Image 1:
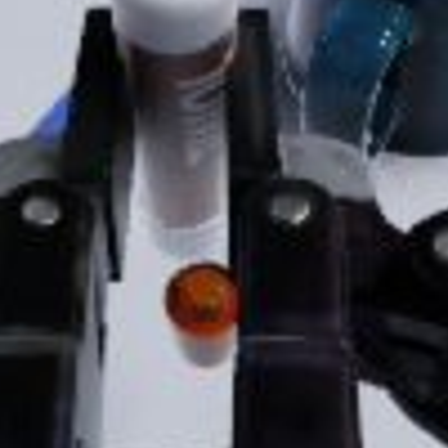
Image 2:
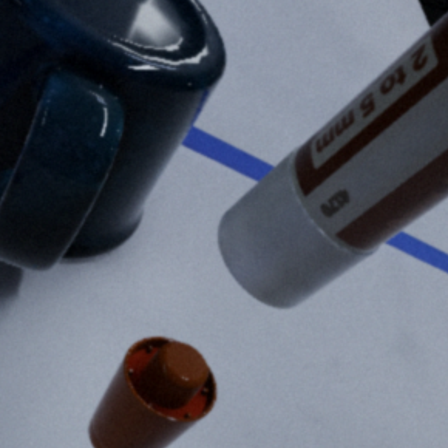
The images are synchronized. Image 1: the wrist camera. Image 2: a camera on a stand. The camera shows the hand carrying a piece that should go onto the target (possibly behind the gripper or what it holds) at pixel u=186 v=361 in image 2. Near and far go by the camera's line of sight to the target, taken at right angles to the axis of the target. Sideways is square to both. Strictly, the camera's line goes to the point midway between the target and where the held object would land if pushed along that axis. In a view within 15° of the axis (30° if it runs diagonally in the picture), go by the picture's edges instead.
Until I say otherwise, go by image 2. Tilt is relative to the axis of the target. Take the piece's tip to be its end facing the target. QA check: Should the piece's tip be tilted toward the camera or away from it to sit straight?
The tip should be tilted 4° toward the camera.
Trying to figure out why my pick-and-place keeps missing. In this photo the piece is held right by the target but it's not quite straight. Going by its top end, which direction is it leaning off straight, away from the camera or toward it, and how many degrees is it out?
Toward the camera, 4°
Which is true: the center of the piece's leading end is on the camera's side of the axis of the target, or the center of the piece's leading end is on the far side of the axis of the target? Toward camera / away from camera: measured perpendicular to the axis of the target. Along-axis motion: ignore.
Camera's side
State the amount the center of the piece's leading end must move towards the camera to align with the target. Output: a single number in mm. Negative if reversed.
-2.8
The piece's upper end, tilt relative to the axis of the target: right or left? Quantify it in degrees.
Right, 9°
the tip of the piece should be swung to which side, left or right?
right
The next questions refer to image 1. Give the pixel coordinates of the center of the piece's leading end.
(186, 217)
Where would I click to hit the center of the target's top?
(203, 286)
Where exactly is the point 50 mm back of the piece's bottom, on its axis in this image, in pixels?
(180, 104)
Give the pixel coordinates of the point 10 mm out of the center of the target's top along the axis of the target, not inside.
(202, 264)
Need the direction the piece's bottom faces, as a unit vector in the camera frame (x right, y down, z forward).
[0.01, 0.52, 0.86]
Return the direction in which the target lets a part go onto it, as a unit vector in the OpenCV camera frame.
[0.03, 0.66, 0.75]
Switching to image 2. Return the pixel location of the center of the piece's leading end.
(265, 257)
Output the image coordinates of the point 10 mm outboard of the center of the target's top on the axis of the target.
(212, 329)
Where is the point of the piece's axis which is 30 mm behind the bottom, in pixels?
(409, 141)
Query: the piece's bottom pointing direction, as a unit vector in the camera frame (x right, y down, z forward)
[-0.68, 0.41, 0.61]
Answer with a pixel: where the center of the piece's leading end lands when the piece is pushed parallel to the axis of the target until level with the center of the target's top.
(175, 366)
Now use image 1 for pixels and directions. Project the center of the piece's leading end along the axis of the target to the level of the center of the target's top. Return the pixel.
(190, 288)
